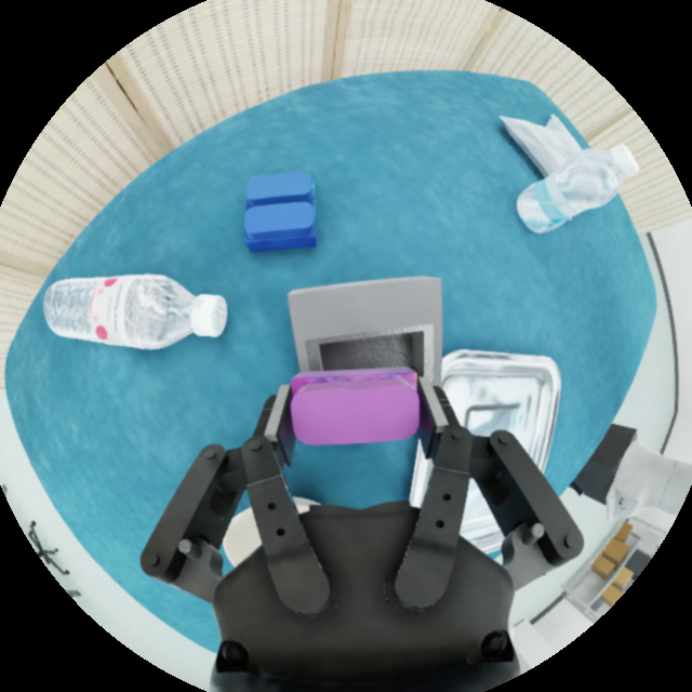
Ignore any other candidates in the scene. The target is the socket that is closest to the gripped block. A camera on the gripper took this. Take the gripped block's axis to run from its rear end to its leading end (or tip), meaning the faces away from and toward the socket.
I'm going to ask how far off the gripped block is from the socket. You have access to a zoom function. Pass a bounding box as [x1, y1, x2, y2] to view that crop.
[210, 250, 500, 540]
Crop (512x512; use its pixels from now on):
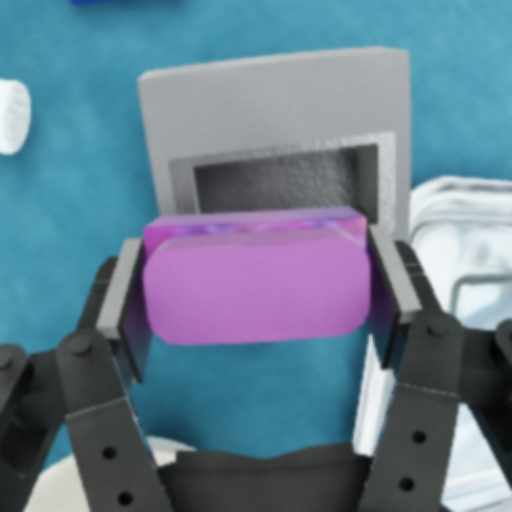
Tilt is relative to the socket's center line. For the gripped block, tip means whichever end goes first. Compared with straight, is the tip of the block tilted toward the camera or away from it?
The tip is tilted 16° away from the camera.
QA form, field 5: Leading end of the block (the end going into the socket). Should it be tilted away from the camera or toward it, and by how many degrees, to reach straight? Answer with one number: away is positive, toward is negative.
-16°
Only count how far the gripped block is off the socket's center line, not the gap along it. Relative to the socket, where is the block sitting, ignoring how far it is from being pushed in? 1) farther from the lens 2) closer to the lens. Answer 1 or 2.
1
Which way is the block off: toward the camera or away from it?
Away from the camera, 9.2 mm.
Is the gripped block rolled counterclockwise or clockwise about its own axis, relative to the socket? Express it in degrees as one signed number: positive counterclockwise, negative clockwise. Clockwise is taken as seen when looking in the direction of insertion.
-4
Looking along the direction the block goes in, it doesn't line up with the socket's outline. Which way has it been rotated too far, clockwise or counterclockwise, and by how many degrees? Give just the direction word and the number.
clockwise 4
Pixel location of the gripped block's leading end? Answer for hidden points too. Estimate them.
(257, 258)
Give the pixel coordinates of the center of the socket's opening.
(290, 200)
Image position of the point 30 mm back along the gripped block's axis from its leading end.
(259, 287)
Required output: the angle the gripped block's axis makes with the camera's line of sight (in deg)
15°
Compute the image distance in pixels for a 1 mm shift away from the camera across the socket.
2.7
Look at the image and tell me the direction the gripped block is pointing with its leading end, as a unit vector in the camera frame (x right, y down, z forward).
[0.01, -0.06, 1.00]
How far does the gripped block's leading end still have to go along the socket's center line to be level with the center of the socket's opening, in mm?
13.4 mm
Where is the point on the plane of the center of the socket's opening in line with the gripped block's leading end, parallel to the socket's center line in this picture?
(252, 239)
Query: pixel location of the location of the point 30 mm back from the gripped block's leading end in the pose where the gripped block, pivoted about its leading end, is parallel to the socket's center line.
(270, 313)
